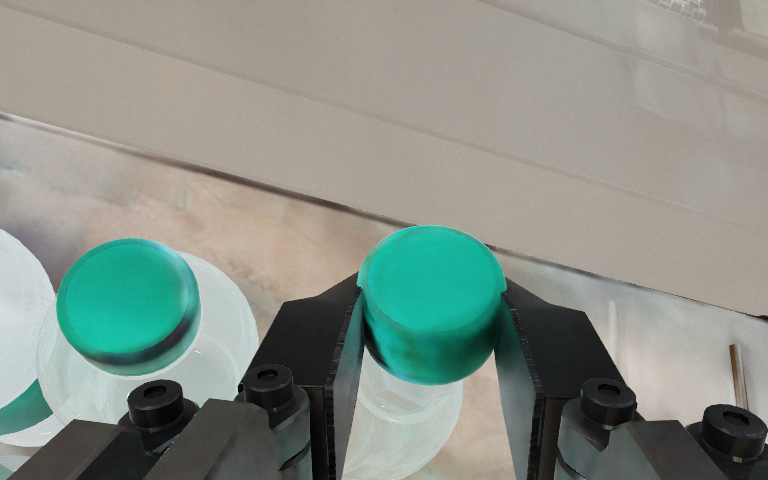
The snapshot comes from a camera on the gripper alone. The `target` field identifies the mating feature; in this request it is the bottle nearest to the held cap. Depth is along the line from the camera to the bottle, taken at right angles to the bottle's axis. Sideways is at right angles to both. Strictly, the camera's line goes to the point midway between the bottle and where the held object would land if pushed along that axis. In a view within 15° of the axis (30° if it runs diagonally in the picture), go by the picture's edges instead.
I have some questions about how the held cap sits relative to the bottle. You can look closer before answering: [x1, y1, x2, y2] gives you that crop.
[270, 210, 540, 480]
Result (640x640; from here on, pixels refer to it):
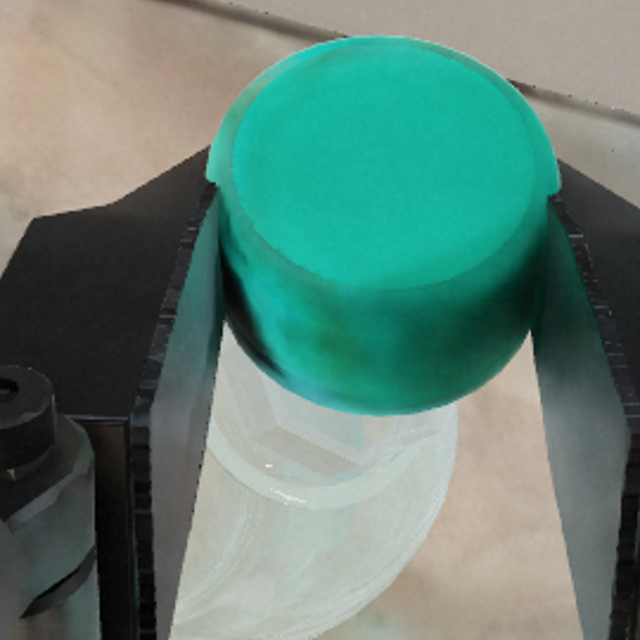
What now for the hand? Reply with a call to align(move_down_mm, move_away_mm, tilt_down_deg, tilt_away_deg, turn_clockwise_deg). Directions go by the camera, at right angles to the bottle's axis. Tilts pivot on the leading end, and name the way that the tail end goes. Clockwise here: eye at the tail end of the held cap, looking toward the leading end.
align(5.6, 2.6, 24, 5, 0)
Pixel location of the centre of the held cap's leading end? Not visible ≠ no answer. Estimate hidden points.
[376, 267]
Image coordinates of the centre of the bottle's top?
[359, 344]
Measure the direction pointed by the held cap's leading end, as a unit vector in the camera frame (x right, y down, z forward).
[0.03, 0.64, 0.77]
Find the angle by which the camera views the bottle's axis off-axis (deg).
22 deg
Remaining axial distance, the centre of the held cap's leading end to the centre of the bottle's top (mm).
20.1 mm
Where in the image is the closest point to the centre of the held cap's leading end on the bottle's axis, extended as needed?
[429, 306]
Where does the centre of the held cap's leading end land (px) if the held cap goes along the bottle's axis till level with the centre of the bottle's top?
[314, 310]
